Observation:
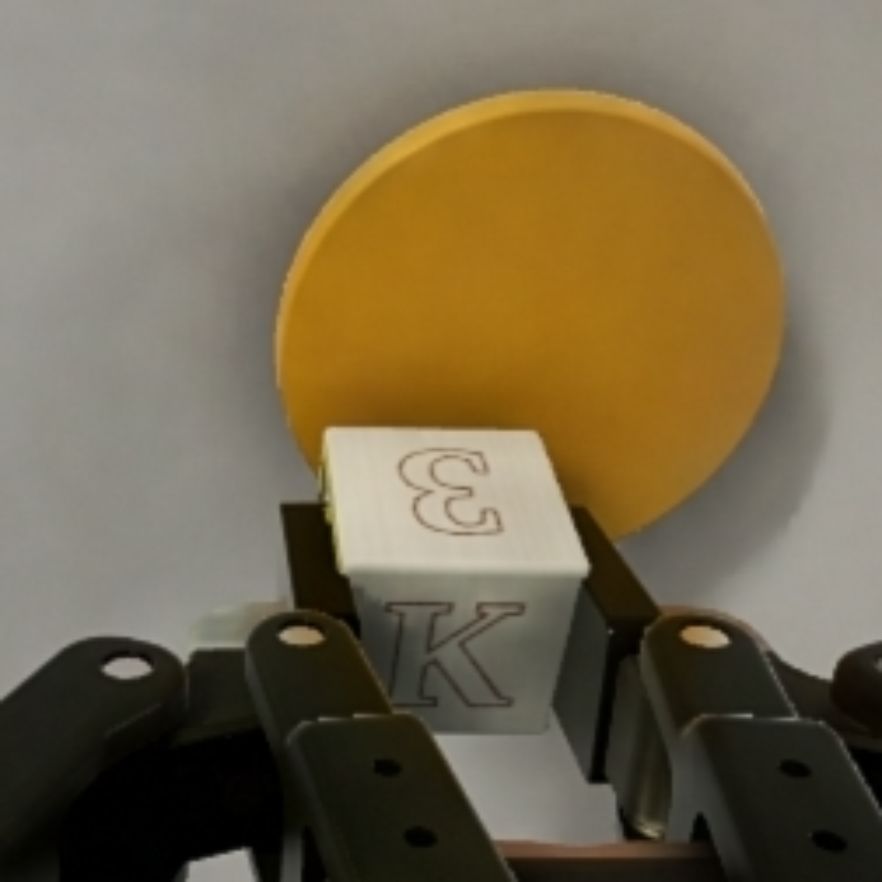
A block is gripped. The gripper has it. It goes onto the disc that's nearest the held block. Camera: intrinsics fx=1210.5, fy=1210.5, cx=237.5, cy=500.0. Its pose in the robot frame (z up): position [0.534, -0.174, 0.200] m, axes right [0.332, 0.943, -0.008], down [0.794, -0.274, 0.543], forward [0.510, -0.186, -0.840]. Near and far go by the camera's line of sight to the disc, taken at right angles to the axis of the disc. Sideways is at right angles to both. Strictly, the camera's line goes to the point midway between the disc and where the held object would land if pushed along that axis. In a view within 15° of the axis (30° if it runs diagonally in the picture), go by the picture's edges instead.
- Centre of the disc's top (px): (529, 361)
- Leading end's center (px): (418, 511)
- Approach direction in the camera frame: [0.01, -0.54, 0.84]
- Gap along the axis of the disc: 0.7 cm
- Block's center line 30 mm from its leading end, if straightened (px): (446, 642)
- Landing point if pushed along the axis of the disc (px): (413, 484)
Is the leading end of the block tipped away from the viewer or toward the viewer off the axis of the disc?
Toward
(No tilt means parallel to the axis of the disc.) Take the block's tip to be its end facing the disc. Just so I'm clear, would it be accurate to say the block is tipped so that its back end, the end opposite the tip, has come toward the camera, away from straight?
No
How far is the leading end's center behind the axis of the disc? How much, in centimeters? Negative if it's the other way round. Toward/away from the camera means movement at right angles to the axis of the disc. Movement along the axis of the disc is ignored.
1.4
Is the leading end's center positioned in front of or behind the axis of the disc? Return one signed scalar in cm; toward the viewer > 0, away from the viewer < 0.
-1.4
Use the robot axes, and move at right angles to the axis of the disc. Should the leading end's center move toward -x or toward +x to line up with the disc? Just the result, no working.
-x
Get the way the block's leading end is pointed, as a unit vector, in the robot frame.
[-0.08, 0.00, -1.00]
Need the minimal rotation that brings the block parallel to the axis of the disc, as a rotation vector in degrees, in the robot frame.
[0, -5, 0]
